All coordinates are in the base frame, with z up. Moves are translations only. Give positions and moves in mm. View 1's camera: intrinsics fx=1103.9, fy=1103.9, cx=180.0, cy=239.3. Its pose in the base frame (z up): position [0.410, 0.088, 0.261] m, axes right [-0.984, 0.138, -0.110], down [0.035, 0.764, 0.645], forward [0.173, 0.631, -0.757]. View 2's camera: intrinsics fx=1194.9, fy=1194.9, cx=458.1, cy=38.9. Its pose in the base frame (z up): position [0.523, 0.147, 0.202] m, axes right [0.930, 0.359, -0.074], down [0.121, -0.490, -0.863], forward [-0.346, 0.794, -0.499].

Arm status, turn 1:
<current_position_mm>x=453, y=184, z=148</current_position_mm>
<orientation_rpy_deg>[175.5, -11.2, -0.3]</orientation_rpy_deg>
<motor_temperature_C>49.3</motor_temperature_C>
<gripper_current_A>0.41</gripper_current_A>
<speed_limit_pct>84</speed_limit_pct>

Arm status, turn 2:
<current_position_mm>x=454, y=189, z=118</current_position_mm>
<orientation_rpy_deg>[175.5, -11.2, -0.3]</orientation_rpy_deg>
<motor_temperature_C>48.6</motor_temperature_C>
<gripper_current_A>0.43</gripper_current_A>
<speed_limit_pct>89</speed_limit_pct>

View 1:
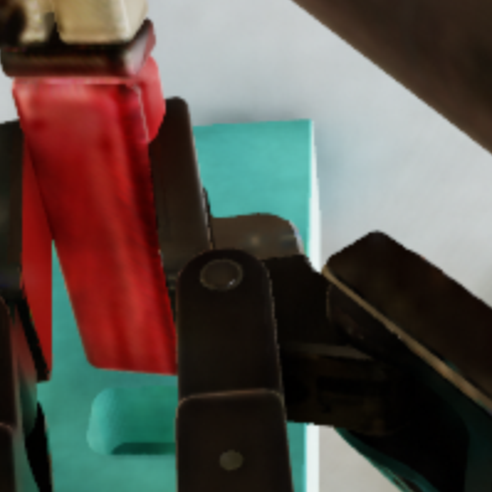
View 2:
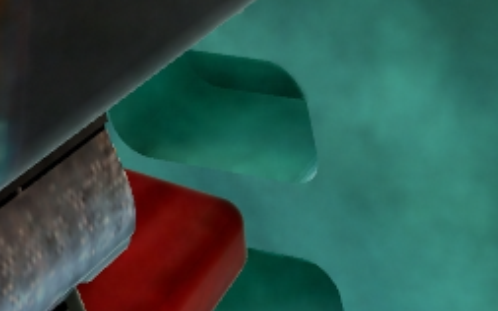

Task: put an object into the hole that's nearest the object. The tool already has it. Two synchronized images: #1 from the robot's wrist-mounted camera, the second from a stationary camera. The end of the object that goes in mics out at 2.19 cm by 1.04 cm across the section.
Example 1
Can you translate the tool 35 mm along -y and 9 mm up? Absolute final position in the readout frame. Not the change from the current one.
x=454, y=154, z=127

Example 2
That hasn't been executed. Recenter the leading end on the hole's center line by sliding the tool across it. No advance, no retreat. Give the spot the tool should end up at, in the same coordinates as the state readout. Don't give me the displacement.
x=452, y=189, z=122
